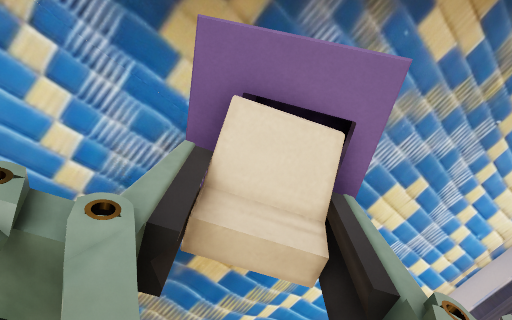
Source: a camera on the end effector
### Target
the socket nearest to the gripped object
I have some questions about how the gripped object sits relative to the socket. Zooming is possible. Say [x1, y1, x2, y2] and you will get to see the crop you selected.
[130, 10, 380, 260]
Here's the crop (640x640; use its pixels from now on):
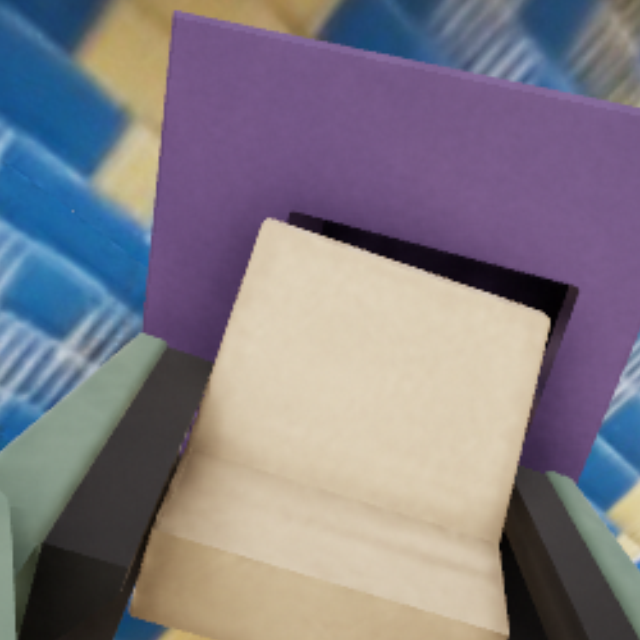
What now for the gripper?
Swing the gripped object's rear end 16° to the left, pivoting on its leading end. Roll it 7° anticlockwise, as seen from its rear end. Shift the gripped object 4.0 mm to the right. Then slide it straight in.
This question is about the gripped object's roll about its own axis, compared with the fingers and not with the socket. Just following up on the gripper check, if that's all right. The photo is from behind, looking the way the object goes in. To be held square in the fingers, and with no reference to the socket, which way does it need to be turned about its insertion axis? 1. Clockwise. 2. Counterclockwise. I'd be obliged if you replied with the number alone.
1
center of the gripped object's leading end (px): [358, 396]
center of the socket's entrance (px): [393, 382]
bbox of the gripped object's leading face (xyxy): [189, 216, 546, 546]
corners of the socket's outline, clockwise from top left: [289, 210], [581, 287], [488, 541], [245, 456]
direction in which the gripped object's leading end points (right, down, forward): [0.03, -0.37, 0.93]
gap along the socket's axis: 9.9 mm
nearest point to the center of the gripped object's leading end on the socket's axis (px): [380, 401]
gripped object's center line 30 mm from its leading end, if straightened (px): [300, 474]
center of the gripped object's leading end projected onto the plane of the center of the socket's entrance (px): [372, 377]
